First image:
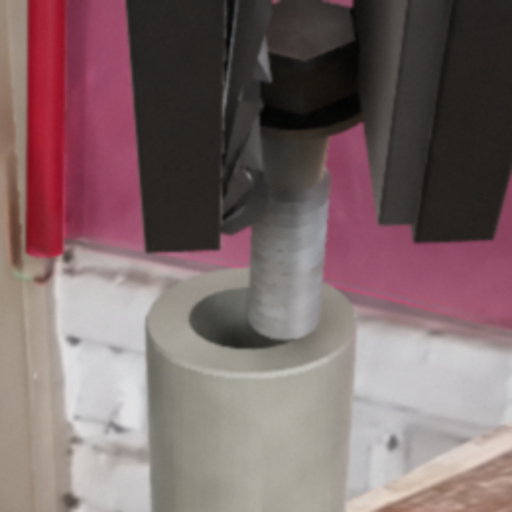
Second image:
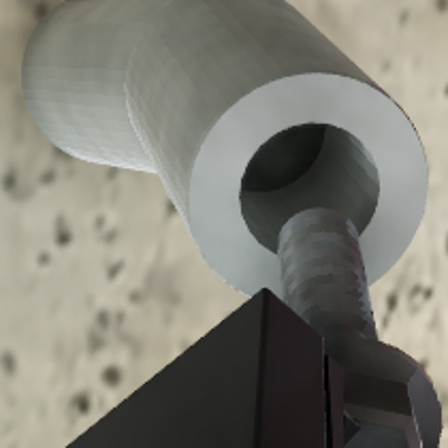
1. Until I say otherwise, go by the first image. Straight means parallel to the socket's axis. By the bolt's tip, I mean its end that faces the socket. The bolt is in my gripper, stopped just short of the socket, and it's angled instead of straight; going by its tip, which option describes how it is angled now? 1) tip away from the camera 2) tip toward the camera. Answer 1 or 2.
1

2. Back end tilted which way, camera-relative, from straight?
Toward the camera.

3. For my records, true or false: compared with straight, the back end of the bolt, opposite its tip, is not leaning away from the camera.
True

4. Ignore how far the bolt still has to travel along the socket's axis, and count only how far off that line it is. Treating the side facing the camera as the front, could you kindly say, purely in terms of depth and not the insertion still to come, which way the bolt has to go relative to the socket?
Toward the back

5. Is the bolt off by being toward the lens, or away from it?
Toward the lens, 3 mm.

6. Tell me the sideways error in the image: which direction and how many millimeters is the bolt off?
Right, 4 mm
